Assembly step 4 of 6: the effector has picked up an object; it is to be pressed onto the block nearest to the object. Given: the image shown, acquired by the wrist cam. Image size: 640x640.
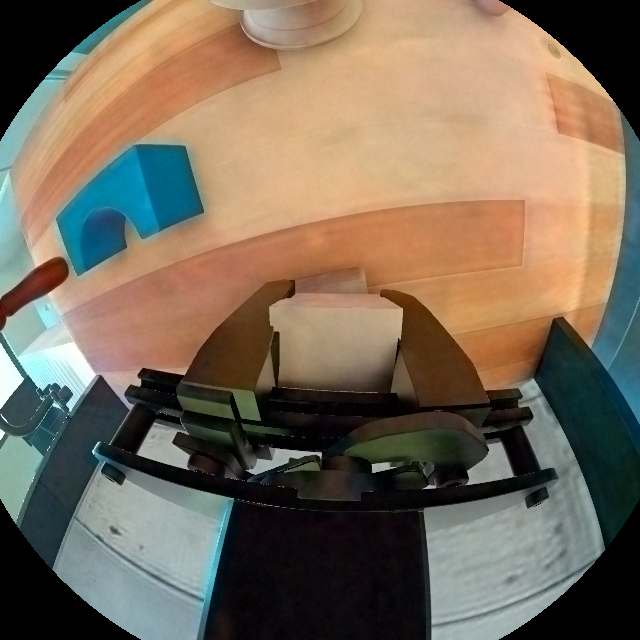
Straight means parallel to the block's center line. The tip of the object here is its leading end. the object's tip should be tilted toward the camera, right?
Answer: yes

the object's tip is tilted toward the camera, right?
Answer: no

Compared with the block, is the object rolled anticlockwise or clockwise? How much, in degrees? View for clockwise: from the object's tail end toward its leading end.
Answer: clockwise, 12°

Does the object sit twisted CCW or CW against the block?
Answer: It sits twisted 12° CW.

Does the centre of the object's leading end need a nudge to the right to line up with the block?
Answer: no
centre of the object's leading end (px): [335, 336]
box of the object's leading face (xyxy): [291, 293, 380, 375]
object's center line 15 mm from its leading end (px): [335, 350]
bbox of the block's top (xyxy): [278, 279, 376, 358]
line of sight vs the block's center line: 34°
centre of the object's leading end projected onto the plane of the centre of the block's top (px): [335, 324]
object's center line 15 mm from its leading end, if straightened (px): [333, 366]
